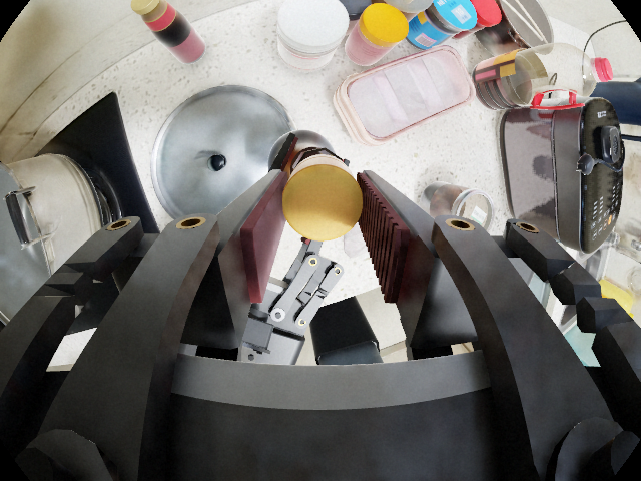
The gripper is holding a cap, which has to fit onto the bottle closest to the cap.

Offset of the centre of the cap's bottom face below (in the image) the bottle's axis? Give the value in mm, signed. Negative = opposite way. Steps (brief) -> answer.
Leading end at (321, 185), bottle at (320, 173)
Gap along the axis ≈ 4.9 mm
Pushed straight on, it lands at (320, 184)
Its miss has a component of 11.2 px toward the bottom of the picture
Scale that way ≈ 1.84 px/mm
Offset = 11.2 / 1.84 = 6.1 mm
Final answer: 6.1

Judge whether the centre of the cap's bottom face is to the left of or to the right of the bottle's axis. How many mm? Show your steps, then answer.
Leading end at (321, 185), bottle at (320, 173)
Gap along the axis ≈ 4.9 mm
Pushed straight on, it lands at (320, 184)
Its miss has a component of 0.1 px to the right
Scale that way ≈ 1.84 px/mm
Offset = 0.1 / 1.84 = 0.1 mm
Final answer: 0.1 mm right

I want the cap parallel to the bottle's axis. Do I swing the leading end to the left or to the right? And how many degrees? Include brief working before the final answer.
Leading end at (321, 185)
30 mm back along its center line: (322, 203)
If it were straight, that would be at (332, 193)
The difference has a component of 9.5 px to the left
At about 2.4 px/mm, that's 9.5 / 2.4 = 4.0 mm
Its tail end leans asin(4.0 / 30) = 8° that way, so its leading end points to the right
Final answer: 8° left

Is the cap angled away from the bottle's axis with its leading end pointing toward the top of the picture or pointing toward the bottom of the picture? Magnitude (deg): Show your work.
Leading end at (321, 185)
30 mm back along its center line: (322, 203)
If it were straight, that would be at (332, 193)
The difference has a component of 10.2 px toward the bottom of the picture
At about 2.39 px/mm, that's 10.2 / 2.39 = 4.3 mm
Its tail end leans asin(4.3 / 30) = 8° that way, so its leading end points toward the top of the picture
Final answer: 8° up

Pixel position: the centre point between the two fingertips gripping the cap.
(321, 194)

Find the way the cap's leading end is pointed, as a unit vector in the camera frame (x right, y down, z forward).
[0.00, -0.45, 0.89]
